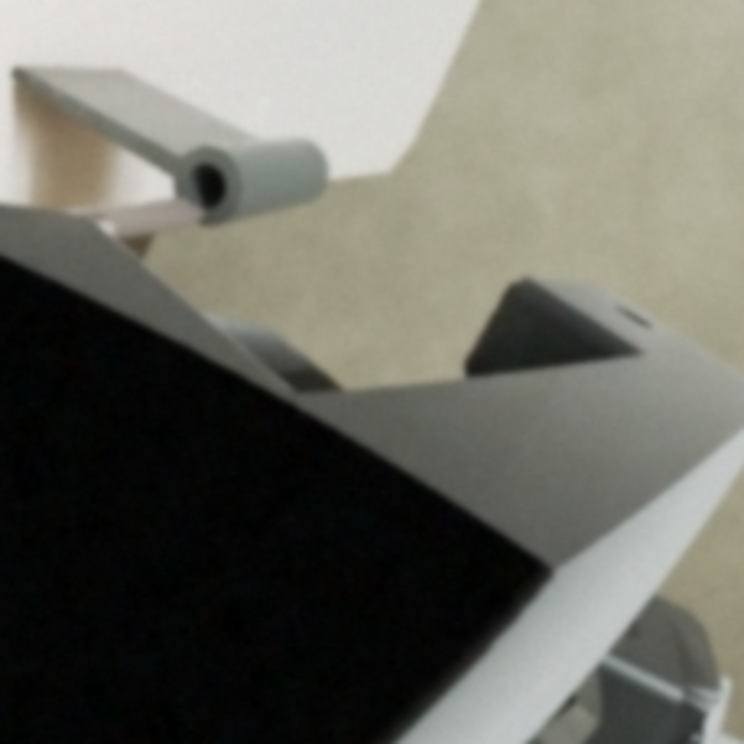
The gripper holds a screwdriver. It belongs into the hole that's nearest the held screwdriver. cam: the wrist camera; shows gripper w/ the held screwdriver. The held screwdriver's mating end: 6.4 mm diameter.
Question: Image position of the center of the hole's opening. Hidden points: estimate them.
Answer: (206, 186)

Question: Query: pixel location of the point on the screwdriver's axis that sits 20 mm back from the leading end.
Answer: (154, 217)

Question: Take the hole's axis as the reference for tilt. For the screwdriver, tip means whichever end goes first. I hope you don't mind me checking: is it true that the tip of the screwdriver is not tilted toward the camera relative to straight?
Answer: Yes

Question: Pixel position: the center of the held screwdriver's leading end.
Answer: (201, 212)

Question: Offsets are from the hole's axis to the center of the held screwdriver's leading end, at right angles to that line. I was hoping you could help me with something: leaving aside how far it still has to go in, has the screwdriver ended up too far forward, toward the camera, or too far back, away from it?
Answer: back

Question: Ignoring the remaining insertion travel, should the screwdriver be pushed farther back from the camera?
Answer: No.

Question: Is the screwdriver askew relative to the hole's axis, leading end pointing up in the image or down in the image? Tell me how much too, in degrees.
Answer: 3° down

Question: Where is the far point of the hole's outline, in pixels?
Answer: (187, 189)
